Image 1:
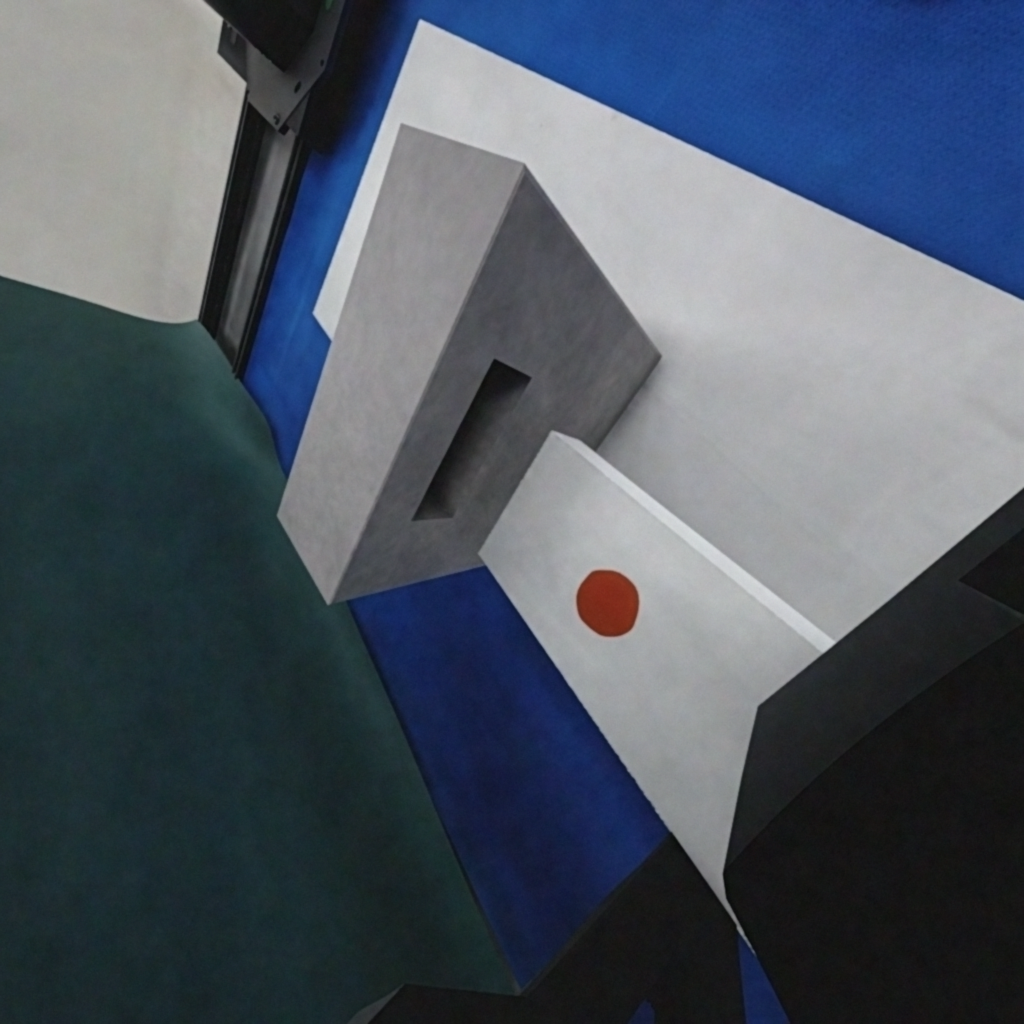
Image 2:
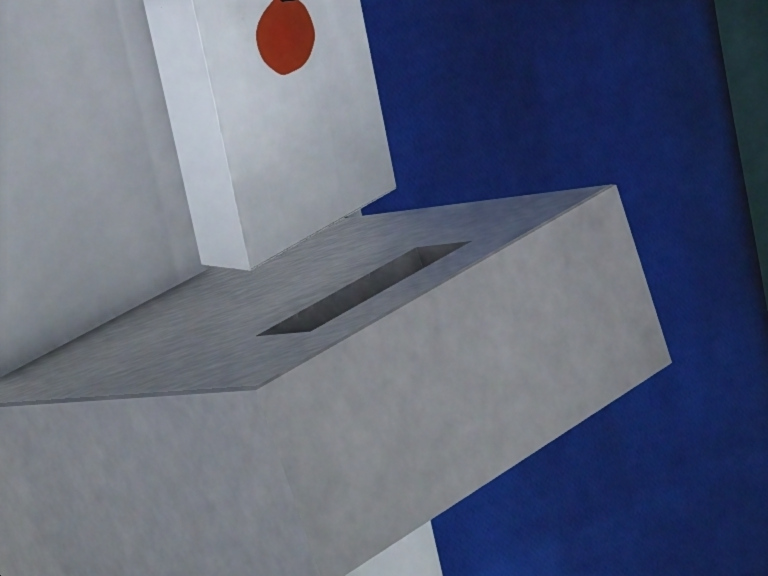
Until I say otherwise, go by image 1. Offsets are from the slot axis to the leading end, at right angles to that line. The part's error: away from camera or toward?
Away from the camera.

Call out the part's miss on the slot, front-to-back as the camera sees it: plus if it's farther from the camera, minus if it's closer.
+25.6 mm

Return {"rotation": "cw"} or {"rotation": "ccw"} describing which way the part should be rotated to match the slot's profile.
{"rotation": "cw"}

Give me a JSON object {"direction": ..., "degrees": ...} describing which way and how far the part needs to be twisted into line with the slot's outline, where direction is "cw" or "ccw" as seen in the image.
{"direction": "cw", "degrees": 2}

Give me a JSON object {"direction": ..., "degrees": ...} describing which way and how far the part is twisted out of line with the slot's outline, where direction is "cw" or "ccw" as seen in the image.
{"direction": "ccw", "degrees": 2}

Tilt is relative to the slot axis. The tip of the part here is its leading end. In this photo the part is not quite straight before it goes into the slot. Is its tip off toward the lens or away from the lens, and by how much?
Away from the lens, 10°

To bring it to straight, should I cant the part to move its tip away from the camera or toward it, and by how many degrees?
Tip toward the camera, 10°

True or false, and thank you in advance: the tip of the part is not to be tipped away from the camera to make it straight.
True
